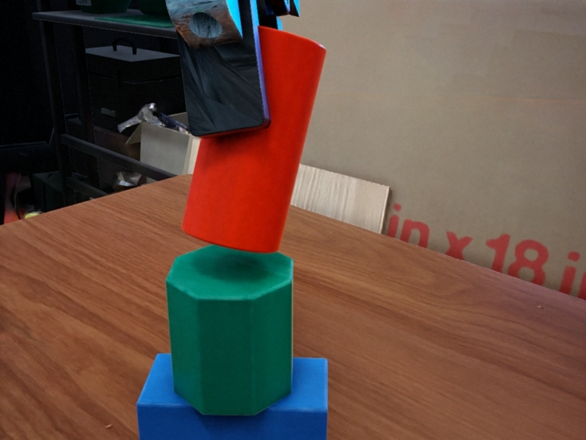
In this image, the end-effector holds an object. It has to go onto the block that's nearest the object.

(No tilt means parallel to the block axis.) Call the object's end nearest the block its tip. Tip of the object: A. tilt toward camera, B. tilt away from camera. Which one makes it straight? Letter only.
B
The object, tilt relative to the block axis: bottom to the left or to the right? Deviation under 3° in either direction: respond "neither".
Left
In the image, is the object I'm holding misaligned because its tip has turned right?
No
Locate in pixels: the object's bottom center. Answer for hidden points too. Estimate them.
(230, 239)
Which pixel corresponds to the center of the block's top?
(231, 267)
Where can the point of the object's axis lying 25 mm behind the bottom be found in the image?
(248, 158)
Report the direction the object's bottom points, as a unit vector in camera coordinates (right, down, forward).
[-0.23, 0.96, 0.12]
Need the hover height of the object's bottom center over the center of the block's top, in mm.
9.1
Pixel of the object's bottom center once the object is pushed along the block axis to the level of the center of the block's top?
(231, 267)
